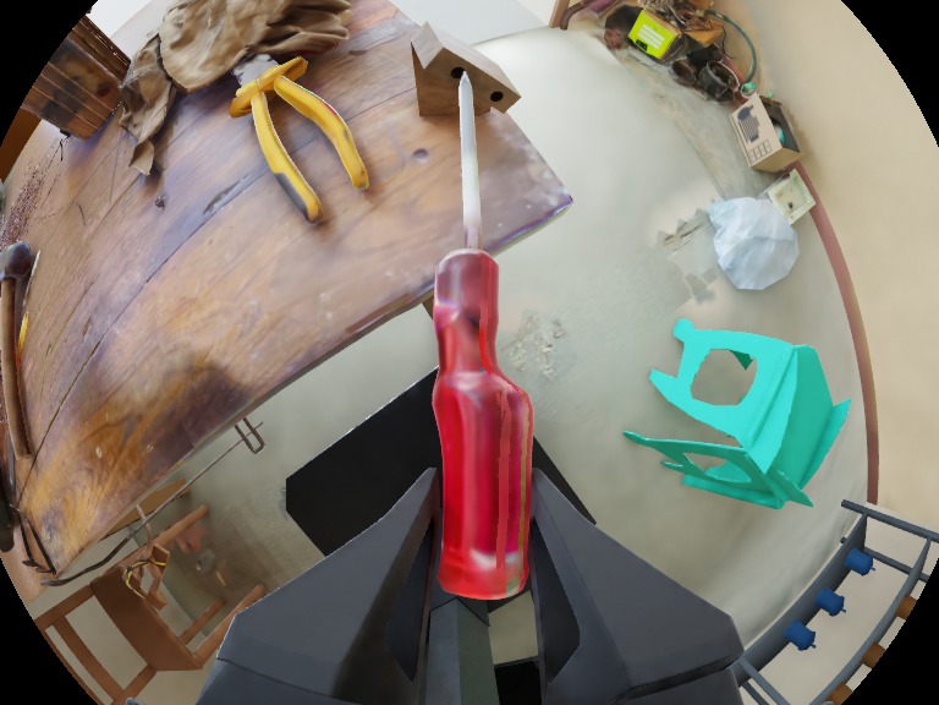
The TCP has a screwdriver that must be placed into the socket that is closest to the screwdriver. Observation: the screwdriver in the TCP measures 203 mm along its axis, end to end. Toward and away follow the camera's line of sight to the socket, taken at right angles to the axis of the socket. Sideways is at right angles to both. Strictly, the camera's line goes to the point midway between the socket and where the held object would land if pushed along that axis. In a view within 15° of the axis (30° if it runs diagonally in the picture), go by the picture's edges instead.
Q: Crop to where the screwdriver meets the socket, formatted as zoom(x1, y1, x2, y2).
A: zoom(400, 0, 530, 130)
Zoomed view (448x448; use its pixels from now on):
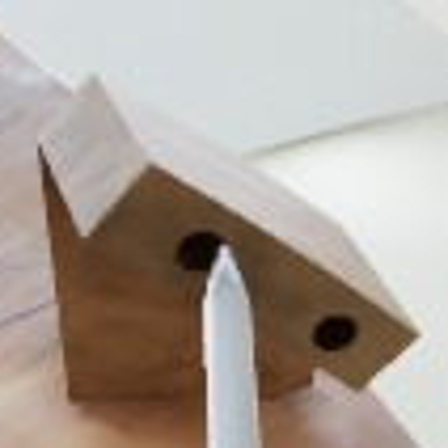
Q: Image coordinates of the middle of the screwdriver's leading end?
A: (224, 252)
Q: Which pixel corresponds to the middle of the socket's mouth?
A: (201, 252)
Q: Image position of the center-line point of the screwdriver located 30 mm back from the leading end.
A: (227, 394)
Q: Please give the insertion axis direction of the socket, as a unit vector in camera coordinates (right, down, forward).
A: [-0.27, -0.93, 0.25]
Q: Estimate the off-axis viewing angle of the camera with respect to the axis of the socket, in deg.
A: 32.1 degrees
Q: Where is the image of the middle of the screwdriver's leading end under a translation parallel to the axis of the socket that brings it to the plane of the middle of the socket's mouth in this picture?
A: (220, 246)
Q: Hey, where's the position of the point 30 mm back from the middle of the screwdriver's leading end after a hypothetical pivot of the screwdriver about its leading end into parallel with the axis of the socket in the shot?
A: (291, 367)
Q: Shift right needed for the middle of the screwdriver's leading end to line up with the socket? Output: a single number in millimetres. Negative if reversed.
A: -2.6
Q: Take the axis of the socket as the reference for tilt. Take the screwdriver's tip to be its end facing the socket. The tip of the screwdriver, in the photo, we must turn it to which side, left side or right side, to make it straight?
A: left
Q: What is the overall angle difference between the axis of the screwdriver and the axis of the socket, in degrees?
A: 15.7 degrees
